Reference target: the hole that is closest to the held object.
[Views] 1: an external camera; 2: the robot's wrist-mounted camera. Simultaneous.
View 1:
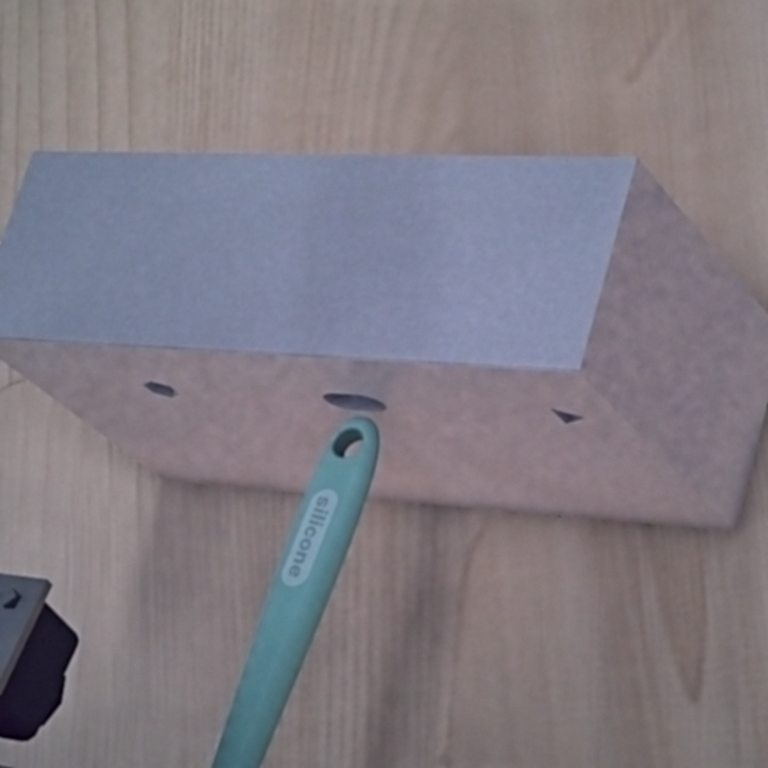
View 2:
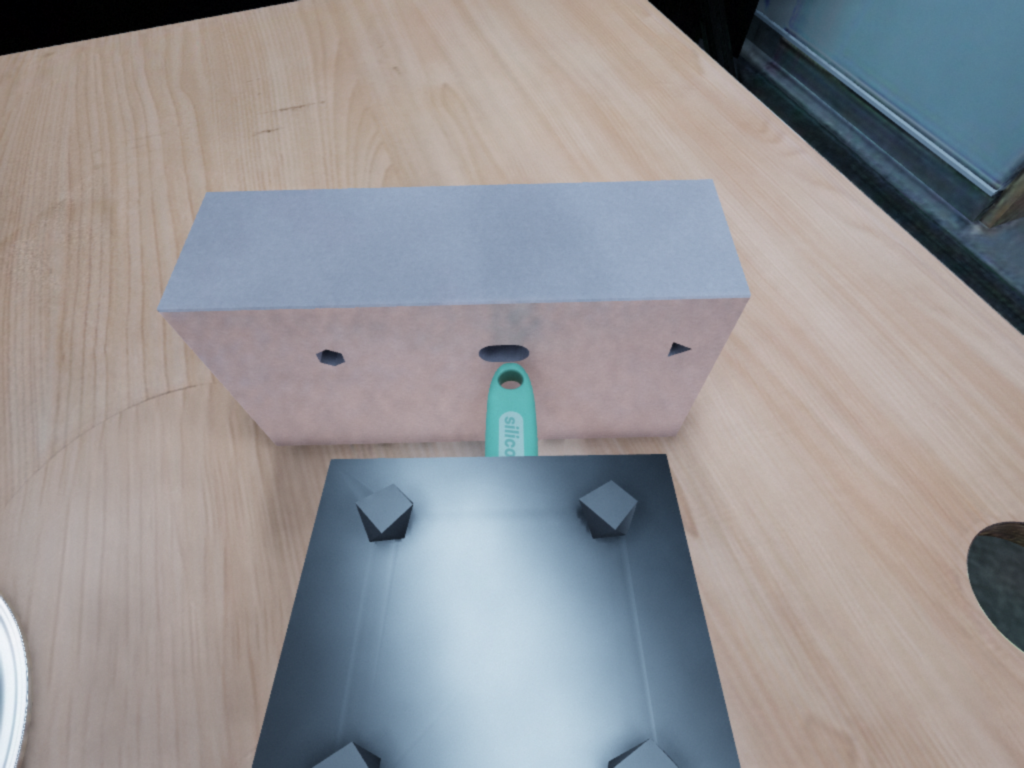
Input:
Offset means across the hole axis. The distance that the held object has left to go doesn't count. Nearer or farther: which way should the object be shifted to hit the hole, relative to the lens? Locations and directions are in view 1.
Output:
Nearer
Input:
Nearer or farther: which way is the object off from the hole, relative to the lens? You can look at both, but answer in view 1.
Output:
Farther
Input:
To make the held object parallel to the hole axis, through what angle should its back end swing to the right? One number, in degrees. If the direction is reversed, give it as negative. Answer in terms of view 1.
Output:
4
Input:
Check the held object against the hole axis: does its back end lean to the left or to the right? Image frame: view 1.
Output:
left
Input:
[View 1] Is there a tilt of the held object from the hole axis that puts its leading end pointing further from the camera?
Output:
yes
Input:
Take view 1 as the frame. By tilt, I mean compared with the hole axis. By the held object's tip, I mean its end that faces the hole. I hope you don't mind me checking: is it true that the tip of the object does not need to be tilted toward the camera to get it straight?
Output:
No
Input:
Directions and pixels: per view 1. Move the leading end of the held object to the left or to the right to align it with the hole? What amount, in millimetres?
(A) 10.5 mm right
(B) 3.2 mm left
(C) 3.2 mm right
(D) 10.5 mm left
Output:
B
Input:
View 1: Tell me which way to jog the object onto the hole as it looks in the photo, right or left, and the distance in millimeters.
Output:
Left, 3.2 millimeters
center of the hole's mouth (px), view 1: (354, 402)
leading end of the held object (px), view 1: (364, 418)
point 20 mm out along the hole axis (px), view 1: (330, 484)
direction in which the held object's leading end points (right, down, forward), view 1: [0.32, -0.86, 0.40]
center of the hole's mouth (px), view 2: (504, 353)
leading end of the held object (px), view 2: (510, 365)
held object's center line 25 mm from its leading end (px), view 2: (511, 432)
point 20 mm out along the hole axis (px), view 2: (504, 409)
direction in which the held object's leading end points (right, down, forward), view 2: [-0.01, -0.79, 0.61]
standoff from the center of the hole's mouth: 2.6 mm
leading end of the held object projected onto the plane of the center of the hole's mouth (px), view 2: (510, 358)
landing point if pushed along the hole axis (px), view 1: (367, 407)
